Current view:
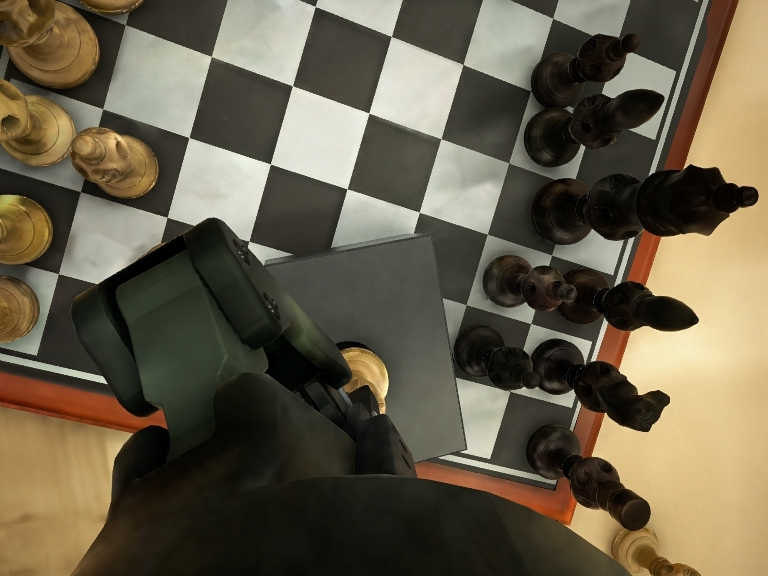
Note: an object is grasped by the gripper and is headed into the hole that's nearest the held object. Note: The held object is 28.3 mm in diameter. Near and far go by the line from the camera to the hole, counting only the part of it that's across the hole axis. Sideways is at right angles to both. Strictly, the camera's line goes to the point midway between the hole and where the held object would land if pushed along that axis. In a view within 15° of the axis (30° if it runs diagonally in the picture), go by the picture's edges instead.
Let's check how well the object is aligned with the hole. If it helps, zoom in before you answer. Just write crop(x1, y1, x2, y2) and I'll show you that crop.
crop(290, 350, 430, 490)
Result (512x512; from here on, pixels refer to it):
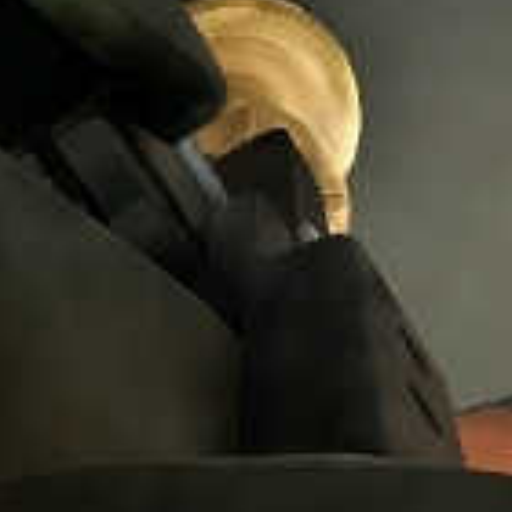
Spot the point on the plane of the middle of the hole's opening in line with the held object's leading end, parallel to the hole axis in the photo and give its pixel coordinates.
(232, 99)
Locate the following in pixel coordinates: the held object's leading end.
(237, 107)
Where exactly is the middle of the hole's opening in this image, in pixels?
(210, 94)
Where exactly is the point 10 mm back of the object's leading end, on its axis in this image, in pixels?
(237, 127)
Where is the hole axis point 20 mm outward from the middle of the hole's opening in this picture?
(234, 140)
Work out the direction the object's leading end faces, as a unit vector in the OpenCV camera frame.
[-0.05, -0.06, 1.00]
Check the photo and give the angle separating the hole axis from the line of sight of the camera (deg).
16.3
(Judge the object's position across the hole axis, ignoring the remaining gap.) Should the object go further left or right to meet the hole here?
left
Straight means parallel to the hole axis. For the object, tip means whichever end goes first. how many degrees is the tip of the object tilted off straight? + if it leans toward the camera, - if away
-5.6°
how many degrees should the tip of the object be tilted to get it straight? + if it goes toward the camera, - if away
+5.6°
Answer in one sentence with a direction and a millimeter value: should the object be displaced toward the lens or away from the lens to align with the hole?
It should be displaced 1.8 mm toward the lens.
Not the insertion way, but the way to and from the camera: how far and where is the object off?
1.8 mm too far from the camera
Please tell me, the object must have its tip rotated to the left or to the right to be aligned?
To the left.
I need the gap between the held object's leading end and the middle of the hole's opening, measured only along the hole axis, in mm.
3.9
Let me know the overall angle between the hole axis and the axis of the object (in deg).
8.4
